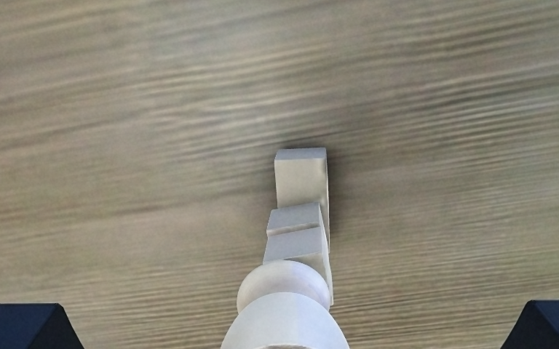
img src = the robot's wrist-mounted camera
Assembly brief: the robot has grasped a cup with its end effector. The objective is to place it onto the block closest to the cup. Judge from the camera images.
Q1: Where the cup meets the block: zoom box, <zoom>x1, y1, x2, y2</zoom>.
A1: <zoom>210, 199, 360, 349</zoom>
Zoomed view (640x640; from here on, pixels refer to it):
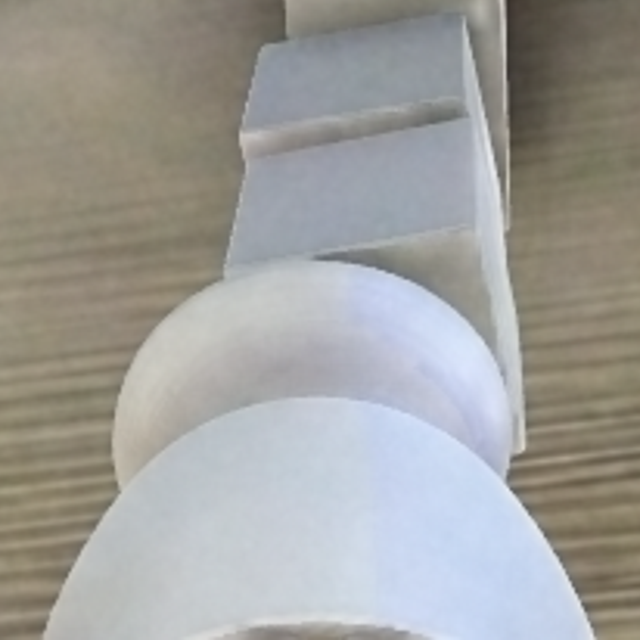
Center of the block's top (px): (375, 368)
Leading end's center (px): (312, 433)
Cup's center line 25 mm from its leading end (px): (315, 593)
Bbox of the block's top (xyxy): [216, 228, 530, 500]
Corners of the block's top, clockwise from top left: (216, 275), (477, 228), (530, 459), (279, 500)
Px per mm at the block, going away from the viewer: 7.8
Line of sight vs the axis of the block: 32 deg
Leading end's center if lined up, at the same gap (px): (372, 452)
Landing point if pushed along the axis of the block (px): (320, 351)

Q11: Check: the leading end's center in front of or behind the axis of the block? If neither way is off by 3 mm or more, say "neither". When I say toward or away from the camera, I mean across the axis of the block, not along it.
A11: neither

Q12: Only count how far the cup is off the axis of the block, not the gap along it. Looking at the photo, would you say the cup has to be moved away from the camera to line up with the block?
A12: Yes

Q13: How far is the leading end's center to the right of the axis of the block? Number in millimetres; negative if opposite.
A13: -6

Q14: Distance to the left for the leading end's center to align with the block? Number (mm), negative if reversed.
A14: -6

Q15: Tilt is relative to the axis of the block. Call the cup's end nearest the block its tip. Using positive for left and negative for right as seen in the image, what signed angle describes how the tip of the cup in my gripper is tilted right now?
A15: 4°

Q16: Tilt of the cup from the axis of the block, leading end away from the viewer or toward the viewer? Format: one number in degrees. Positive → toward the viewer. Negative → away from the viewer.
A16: 0
